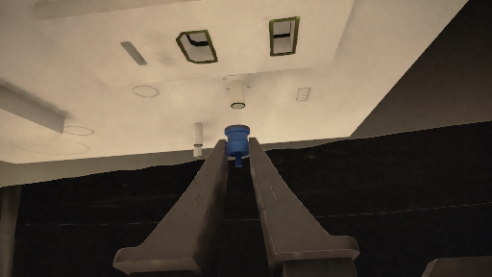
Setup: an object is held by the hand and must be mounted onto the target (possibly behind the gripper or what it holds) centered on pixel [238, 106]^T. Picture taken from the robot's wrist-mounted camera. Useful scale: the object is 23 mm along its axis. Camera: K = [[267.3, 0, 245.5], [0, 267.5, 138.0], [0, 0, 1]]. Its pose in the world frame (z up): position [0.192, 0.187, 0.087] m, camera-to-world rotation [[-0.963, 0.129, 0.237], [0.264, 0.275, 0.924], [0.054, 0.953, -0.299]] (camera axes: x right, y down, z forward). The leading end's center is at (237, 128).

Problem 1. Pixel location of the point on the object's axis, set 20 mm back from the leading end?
(238, 162)
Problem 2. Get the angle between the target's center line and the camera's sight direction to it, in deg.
66°
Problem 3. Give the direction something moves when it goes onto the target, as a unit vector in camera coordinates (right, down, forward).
[-0.05, -0.95, 0.30]
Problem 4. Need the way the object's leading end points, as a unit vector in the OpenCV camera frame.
[-0.05, -0.95, 0.31]
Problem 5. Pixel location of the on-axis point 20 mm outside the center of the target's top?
(239, 139)
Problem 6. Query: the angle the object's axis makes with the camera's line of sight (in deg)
70°
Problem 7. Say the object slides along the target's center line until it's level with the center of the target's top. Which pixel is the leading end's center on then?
(236, 109)
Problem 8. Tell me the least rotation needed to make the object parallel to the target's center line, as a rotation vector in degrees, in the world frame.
[-1, 0, 0]
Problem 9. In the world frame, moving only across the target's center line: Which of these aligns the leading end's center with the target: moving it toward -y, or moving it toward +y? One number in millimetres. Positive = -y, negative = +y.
3
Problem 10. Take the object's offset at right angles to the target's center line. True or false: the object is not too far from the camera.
False
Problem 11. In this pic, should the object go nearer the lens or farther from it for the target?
Nearer
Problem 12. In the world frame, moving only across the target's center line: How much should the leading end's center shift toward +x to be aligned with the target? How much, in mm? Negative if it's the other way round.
-2
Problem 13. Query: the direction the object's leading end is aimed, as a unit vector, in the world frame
[0.00, 0.02, -1.00]
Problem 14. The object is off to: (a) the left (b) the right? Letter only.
a
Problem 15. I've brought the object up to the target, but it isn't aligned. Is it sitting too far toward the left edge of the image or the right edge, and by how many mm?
The left edge, 1 mm
